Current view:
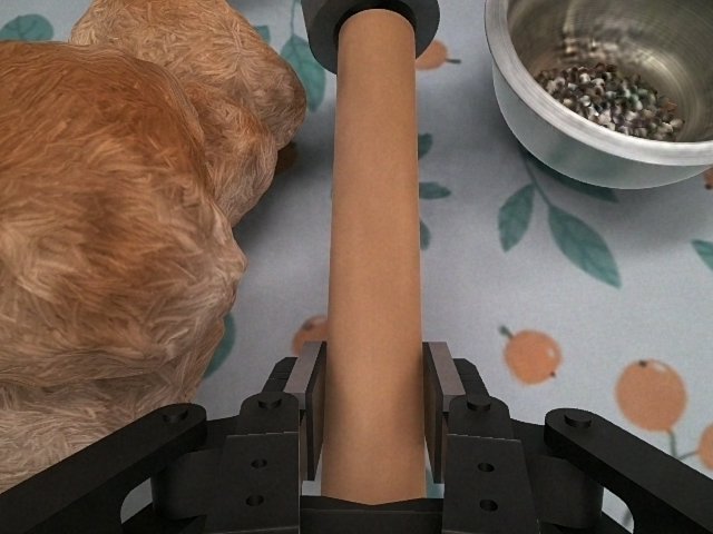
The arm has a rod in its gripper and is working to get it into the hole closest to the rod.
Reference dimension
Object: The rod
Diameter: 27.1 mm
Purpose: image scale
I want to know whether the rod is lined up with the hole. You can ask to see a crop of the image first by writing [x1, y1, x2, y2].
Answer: [240, 0, 600, 360]
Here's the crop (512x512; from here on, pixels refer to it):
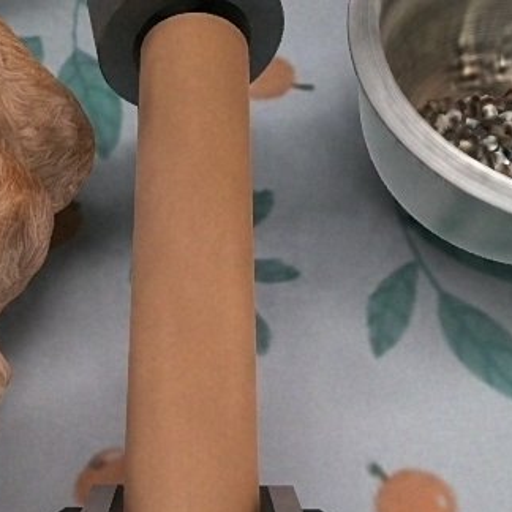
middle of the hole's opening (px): (191, 47)
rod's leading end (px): (194, 52)
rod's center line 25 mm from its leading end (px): (193, 133)
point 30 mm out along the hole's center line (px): (215, 140)
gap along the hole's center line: 5 mm
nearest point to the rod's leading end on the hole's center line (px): (195, 60)
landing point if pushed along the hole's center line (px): (190, 39)
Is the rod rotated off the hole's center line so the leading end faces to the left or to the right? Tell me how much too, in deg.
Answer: 11 degrees right
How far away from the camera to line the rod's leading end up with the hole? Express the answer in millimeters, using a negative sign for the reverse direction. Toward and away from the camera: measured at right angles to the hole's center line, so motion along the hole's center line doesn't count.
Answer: 3
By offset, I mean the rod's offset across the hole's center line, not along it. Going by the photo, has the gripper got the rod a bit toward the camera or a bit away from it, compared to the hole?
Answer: A bit toward the camera, 3 mm.
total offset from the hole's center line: 3 mm
